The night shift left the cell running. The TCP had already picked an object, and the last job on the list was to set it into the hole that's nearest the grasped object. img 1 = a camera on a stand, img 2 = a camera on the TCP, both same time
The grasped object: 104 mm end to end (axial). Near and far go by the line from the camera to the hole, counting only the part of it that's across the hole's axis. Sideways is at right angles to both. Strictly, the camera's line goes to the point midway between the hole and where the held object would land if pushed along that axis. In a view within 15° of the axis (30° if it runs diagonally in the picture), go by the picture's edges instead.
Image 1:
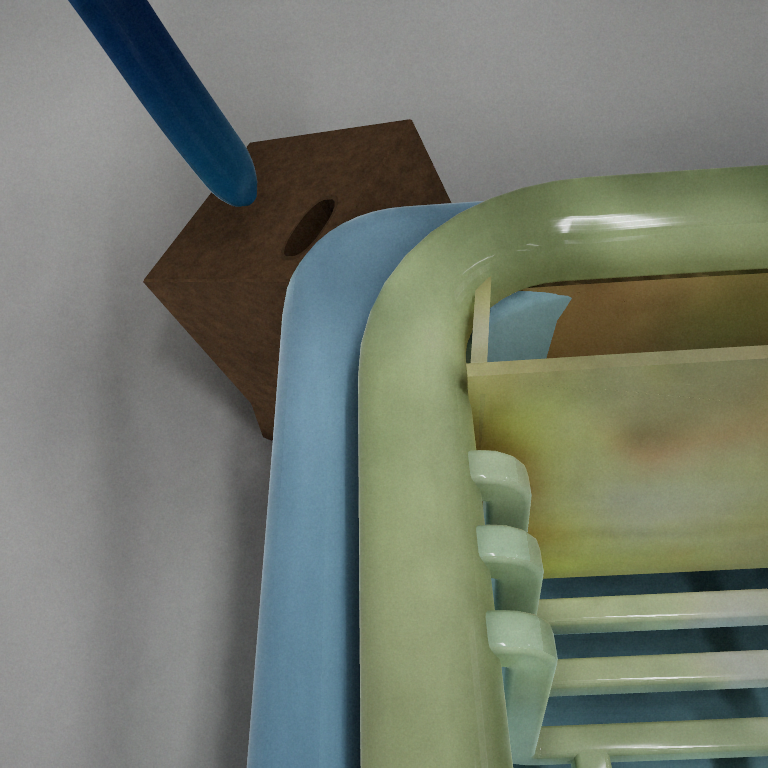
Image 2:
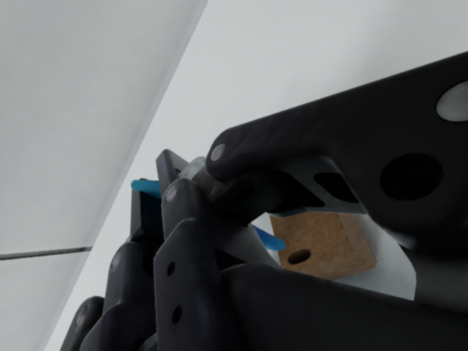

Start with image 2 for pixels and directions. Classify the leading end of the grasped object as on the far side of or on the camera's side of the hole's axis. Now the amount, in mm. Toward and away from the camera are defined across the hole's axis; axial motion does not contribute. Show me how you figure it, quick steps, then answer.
Image 2: leading end at [282, 248], hole at [299, 256]
Image 1: leading end at [250, 200], hole at [309, 227]
Let g be the gap along the axis, d the offset away from image 2's camera, and s the offset downward in image 2
s ≈ -0.1 mm
In image 2 it looks 11.1 mm out along the axis: 0.5 g + 0.87 d = 11.1
In image 1 it looks 9.9 mm out along the axis: 0.87 g + 0.02 d - 0.49 s = 9.9
Solving: g = 11.2 mm, d = 6.3 mm
Answer: far side, 6.3 mm

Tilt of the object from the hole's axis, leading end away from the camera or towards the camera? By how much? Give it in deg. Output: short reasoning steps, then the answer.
If it were straight, the object would be seen about 33° from end-on
It's seen about 34° from end-on
Its back end leans 34 - 33 = 1° away from the camera, so its leading end points towards the camera
Answer: towards, 1°

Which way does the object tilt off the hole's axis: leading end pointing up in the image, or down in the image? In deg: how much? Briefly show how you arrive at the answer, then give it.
Leading end at [282, 248]
50 mm back along its center line: [230, 223]
If it were straight, that would be at [231, 223]
The difference has a component of 0.1 px down in the image
At about 2.0 px/mm, that's 0.1 / 2.0 = 0.0 mm
Its back end leans asin(0.0 / 50) = 0° that way
Answer: 0°
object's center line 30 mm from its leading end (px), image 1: [149, 56]
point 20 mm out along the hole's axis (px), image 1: [254, 142]
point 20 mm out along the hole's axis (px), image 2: [282, 248]
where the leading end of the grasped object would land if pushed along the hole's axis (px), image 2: [290, 252]
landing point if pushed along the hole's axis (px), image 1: [281, 244]

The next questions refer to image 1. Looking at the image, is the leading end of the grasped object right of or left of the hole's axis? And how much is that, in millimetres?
left, 6.4 mm

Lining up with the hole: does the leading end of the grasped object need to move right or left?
right
